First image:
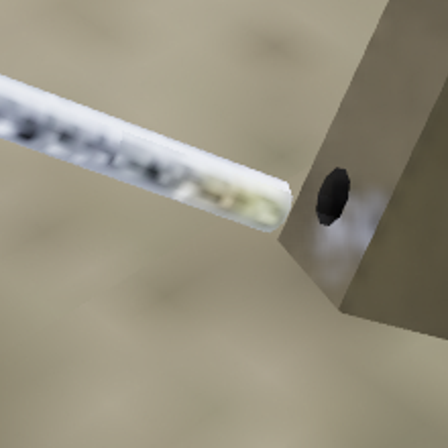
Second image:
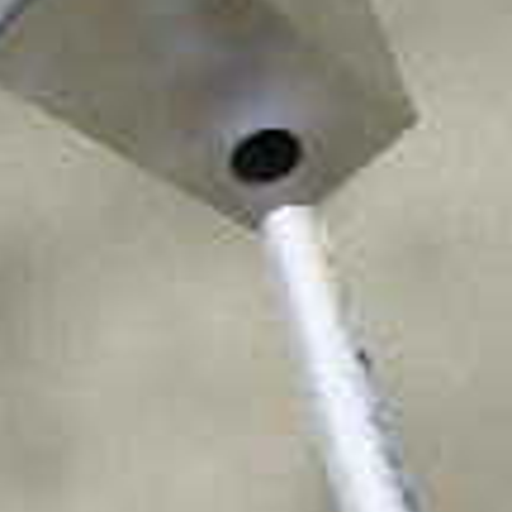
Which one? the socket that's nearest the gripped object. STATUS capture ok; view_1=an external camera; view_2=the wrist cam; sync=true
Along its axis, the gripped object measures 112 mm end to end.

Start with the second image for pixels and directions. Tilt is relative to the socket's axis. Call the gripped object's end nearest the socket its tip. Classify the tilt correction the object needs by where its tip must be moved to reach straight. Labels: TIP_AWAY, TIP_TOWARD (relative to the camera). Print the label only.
TIP_TOWARD

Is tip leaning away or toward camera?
away

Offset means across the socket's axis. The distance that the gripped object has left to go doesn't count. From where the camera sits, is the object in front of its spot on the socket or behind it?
behind

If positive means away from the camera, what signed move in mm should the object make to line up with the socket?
-4.1 mm

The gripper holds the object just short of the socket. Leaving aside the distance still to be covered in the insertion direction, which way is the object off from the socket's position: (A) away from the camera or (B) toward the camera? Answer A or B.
A
